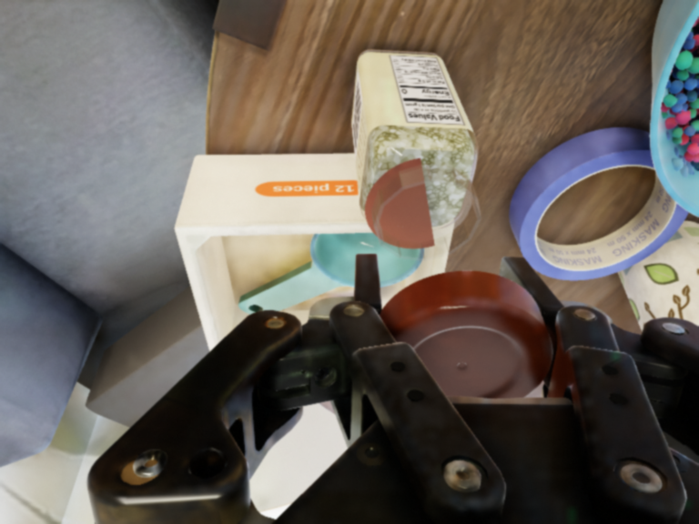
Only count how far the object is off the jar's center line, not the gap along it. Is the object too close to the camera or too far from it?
Too close

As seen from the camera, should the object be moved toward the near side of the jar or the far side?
far

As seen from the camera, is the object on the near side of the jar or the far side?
near

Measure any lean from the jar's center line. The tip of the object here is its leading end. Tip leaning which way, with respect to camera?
Away from the camera.

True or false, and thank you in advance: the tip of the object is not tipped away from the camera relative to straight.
False

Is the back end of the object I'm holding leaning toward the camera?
Yes.

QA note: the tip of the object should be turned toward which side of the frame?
Left

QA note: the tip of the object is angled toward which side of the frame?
Right
